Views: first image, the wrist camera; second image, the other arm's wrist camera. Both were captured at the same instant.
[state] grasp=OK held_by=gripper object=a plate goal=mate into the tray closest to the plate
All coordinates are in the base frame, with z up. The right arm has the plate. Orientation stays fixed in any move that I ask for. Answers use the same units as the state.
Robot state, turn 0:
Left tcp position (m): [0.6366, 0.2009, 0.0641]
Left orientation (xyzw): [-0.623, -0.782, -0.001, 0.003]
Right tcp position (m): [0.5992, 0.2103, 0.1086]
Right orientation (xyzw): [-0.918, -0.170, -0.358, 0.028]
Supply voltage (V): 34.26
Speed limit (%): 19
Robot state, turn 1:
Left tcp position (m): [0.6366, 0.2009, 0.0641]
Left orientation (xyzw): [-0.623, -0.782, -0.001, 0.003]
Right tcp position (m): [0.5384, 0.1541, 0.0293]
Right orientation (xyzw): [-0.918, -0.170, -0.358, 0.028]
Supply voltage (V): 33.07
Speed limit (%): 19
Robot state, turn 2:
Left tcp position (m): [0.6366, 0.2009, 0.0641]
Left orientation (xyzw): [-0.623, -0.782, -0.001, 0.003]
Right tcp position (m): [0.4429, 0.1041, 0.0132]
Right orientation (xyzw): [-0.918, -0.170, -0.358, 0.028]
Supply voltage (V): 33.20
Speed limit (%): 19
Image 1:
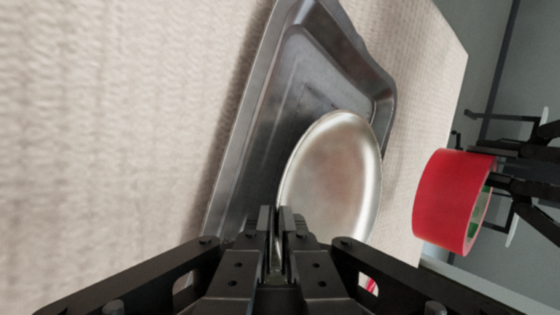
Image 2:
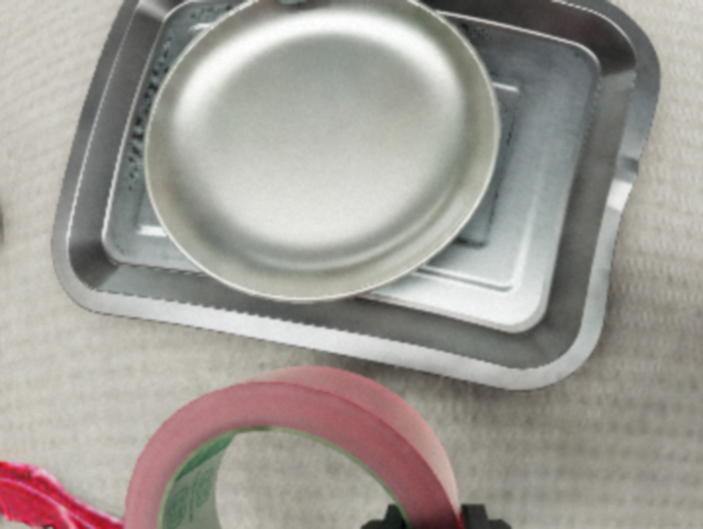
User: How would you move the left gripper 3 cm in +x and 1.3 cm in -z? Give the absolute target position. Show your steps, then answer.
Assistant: Now at [0.6366, 0.2009, 0.0641]
Move by [0.0300, 0.0000, -0.0130]
x: 0.6366 + 0.0300 = 0.6666
y: 0.2009 + 0.0000 = 0.2009
z: 0.0641 - 0.0130 = 0.0511
Answer: [0.6666, 0.2009, 0.0511]
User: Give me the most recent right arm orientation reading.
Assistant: [-0.918, -0.170, -0.358, 0.028]
